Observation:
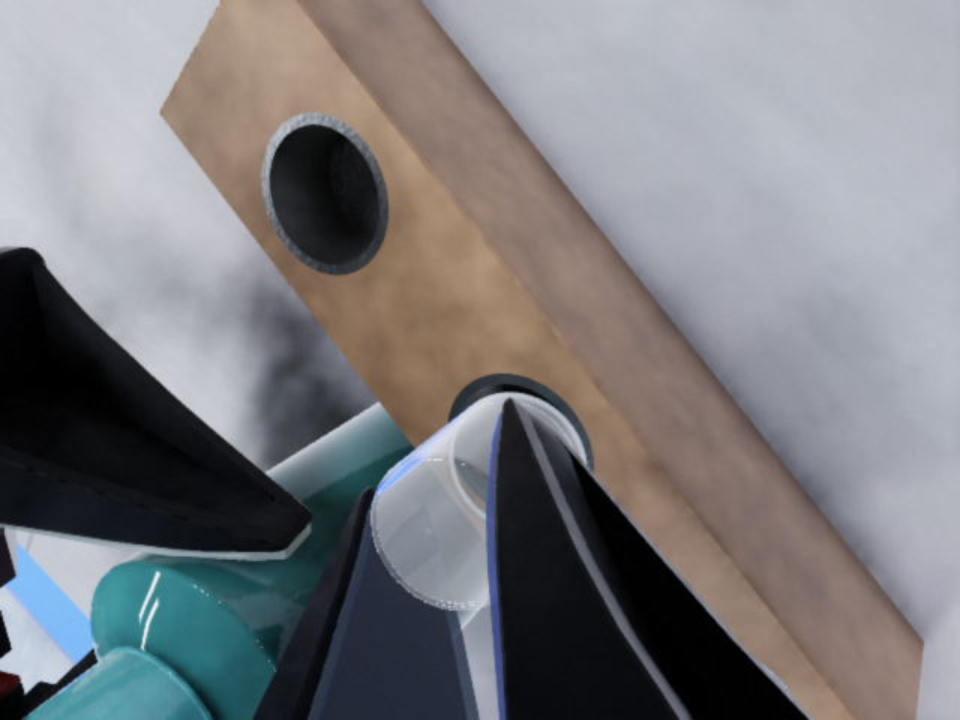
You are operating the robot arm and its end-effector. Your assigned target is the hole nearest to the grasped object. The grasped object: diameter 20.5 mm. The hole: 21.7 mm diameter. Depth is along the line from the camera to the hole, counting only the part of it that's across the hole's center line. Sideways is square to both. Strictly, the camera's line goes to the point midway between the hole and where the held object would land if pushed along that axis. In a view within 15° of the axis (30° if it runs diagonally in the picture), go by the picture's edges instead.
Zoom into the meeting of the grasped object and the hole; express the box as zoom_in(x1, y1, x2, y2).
zoom_in(260, 180, 710, 630)
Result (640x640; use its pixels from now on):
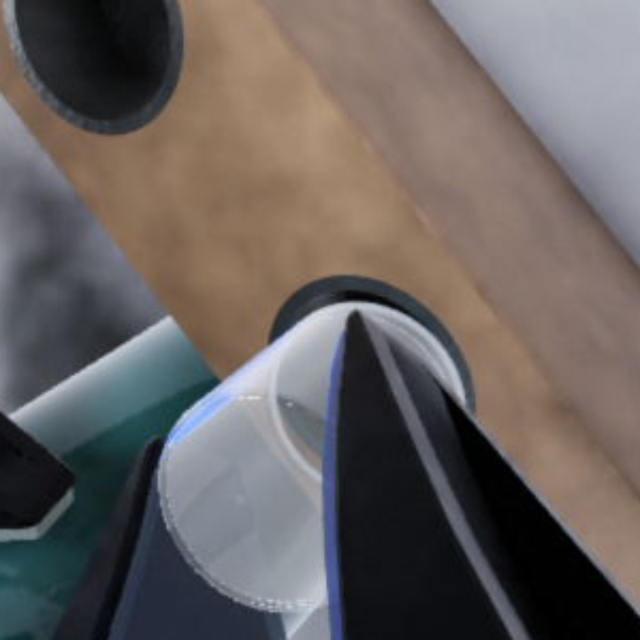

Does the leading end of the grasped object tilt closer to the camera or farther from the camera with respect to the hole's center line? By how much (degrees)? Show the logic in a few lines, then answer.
If it were straight, the grasped object would be seen about 40° from end-on
It's seen about 28° from end-on
Its back end leans 40 - 28 = 12° closer to the camera, so its leading end points farther from the camera
=> farther, 12°

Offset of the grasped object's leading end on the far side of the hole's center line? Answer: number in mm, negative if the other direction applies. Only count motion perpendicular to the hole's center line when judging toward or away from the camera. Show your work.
Leading end at (365, 402), hole at (366, 384)
Gap along the axis ≈ 8.3 mm
Pushed straight in, it lands at (401, 367)
Its miss has a component of 37.1 px closer to the camera
Scale that way ≈ 7.42 px/mm
Offset = 37.1 / 7.42 = 5.0 mm
=> -5.0

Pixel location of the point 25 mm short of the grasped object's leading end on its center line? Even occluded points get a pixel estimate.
(261, 504)

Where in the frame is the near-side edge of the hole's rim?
(426, 327)

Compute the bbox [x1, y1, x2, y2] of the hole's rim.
[280, 290, 459, 473]

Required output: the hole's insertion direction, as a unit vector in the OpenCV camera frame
[0.50, -0.34, 0.80]

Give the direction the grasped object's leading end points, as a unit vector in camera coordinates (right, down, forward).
[0.37, -0.22, 0.90]

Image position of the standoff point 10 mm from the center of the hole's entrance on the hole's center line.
(320, 426)

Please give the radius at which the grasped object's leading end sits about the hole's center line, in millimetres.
5.2 mm
